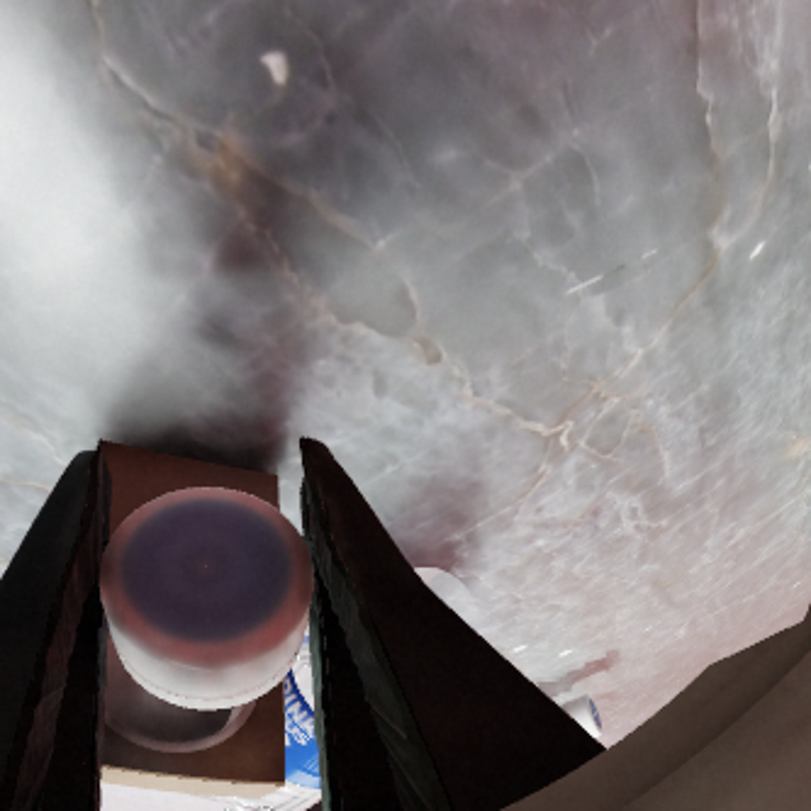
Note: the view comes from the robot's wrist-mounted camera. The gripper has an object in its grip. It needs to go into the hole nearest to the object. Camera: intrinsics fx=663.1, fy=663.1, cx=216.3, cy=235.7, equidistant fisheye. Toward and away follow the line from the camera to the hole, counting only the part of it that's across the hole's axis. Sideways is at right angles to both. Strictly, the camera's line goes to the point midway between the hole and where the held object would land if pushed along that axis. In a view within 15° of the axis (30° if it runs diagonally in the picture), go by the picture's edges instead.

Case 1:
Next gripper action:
Swing the object's rear end 13 degrees right and 8 degrees away from the camera, pivoting on its leading end. Shift the object 1 mm left and 2 mm away from the camera. Then slide it straight in.
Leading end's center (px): (208, 622)
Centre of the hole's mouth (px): (171, 668)
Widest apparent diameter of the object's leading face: 191 px
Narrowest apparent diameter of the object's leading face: 164 px
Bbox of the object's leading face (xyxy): [113, 545, 304, 709]
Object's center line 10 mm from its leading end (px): (207, 595)
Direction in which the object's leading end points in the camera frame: [0.01, 0.84, 0.54]
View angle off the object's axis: 24 degrees
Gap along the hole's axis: 27 mm
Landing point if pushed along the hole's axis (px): (172, 677)
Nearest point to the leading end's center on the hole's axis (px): (206, 611)
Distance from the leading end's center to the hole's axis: 2 mm
